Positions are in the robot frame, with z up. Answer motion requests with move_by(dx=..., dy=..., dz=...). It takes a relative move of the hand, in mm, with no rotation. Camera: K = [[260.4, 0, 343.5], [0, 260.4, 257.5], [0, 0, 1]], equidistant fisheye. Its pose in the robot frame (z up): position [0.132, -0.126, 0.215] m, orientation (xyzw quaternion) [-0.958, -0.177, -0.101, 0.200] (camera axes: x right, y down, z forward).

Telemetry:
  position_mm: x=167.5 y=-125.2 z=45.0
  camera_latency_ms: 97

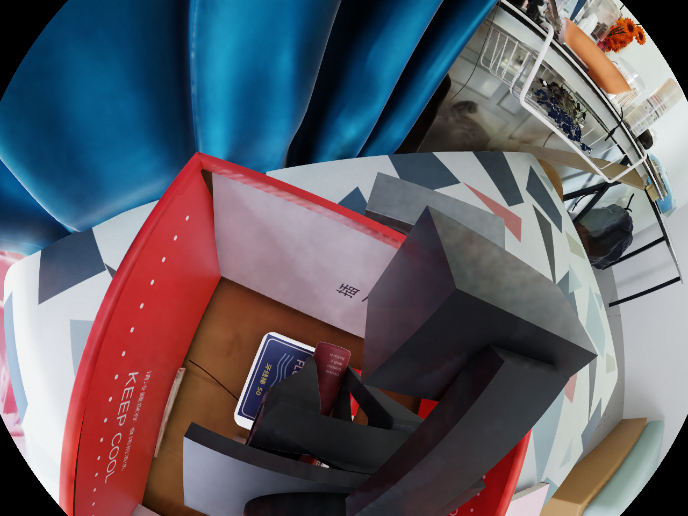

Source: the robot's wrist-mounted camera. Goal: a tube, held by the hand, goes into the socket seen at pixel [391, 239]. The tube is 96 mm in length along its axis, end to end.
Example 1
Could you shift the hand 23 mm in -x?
move_by(dx=-23.0, dy=0.0, dz=0.0)
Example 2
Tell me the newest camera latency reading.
97 ms
